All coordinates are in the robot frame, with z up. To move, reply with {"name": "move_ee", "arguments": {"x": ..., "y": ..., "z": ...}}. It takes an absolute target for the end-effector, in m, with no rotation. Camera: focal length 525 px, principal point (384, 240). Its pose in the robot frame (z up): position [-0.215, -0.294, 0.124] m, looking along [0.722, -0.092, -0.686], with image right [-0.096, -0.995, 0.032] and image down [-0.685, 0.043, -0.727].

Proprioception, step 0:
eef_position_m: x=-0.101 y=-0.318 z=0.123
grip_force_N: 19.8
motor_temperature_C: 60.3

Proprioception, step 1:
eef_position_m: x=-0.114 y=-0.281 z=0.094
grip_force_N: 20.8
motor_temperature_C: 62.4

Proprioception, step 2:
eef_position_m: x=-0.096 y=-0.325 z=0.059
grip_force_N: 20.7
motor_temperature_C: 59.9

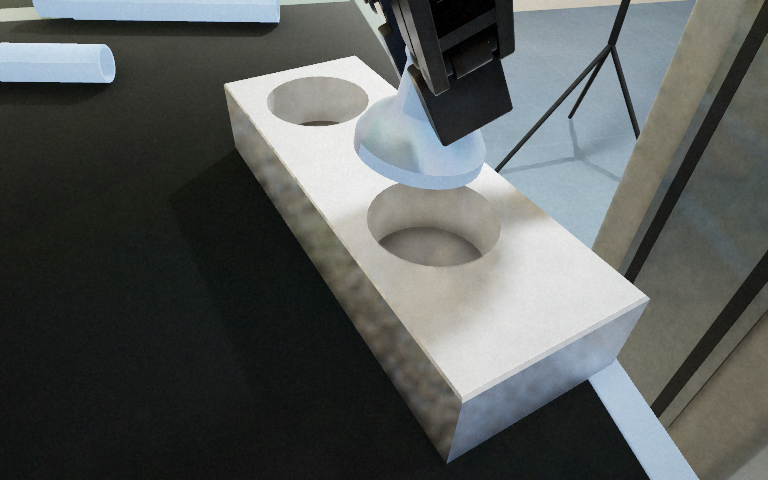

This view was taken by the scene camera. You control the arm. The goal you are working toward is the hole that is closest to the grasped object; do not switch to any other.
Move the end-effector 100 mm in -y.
{"name": "move_ee", "arguments": {"x": -0.096, "y": -0.425, "z": 0.059}}

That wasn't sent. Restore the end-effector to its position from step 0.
{"name": "move_ee", "arguments": {"x": -0.101, "y": -0.318, "z": 0.123}}
